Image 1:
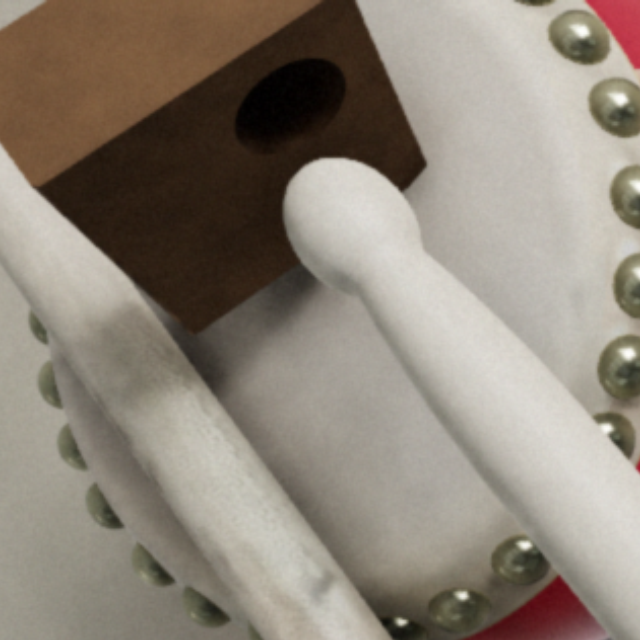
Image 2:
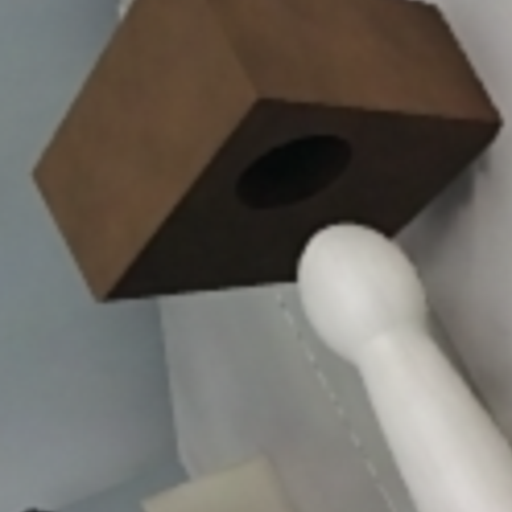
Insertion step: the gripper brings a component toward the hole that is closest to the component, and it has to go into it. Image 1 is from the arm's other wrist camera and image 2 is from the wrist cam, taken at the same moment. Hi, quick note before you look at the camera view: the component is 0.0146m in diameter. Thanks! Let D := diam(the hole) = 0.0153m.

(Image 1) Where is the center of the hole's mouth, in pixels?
(291, 107)
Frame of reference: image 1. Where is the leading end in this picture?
(307, 174)
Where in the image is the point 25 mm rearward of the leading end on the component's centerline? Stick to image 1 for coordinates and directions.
(426, 316)
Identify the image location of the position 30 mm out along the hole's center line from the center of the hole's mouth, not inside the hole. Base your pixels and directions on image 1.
(432, 281)
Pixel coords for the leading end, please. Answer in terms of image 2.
(327, 232)
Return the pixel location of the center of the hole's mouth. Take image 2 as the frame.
(295, 173)
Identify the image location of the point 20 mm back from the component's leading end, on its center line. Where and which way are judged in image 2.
(401, 365)
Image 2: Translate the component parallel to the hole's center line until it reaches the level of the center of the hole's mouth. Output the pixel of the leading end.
(304, 189)
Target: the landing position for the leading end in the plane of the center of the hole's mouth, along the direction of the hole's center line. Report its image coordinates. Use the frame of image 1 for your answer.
(278, 138)
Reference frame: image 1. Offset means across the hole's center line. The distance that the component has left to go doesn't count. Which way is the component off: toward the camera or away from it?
Away from the camera, 3 mm.
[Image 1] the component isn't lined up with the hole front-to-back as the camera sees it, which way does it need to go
forward, toward the camera
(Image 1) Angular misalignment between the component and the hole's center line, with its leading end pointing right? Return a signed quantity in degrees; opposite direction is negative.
-1
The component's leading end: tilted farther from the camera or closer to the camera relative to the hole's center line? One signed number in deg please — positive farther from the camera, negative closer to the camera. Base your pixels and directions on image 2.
1
